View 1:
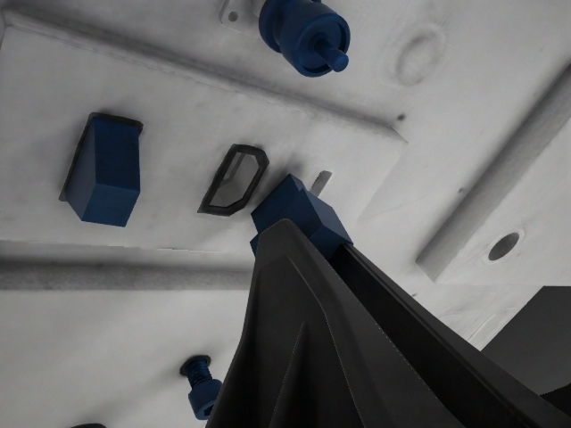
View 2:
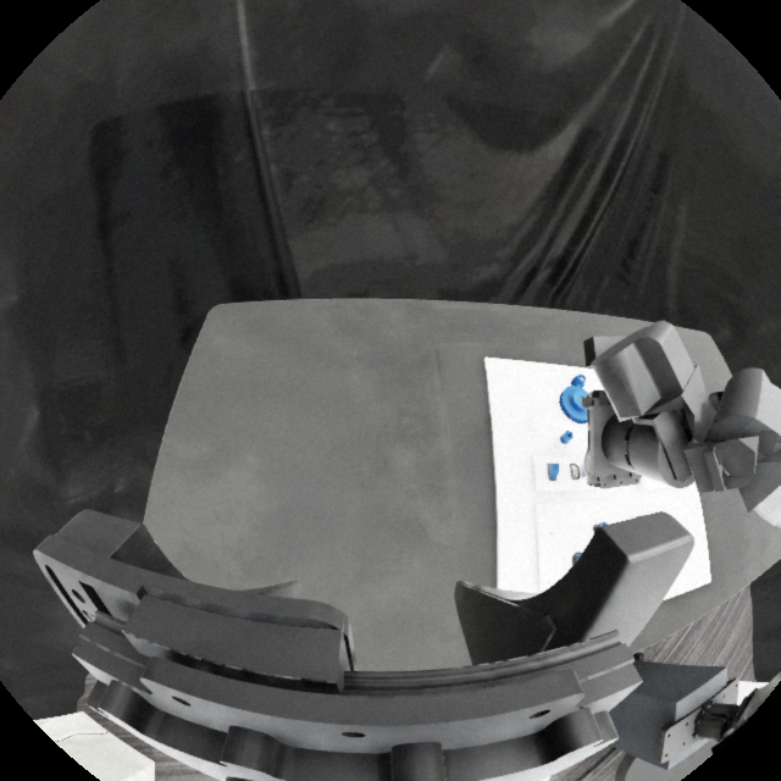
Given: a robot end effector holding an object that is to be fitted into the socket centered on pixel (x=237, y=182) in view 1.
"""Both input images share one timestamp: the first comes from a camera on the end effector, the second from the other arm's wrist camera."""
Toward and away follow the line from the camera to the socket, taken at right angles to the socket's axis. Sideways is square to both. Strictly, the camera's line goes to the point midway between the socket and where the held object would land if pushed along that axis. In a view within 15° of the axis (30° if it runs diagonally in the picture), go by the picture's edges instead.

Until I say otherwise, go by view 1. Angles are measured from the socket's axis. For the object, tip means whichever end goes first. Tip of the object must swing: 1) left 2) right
1
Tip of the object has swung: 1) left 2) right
2
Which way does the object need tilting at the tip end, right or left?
Left
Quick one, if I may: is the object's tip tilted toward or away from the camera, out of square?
Away
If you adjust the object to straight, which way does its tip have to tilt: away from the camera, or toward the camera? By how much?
Toward the camera, 10 degrees
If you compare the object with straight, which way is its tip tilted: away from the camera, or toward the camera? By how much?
Away from the camera, 10 degrees
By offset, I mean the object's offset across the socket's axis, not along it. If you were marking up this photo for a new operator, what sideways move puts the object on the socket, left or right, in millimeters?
Left, 6.8 mm
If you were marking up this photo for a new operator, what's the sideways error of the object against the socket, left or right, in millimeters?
Right, 6.8 mm
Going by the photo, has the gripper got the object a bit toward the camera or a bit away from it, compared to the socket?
A bit away from the camera, 11.6 mm.
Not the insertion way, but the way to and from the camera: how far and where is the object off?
11.6 mm too far from the camera
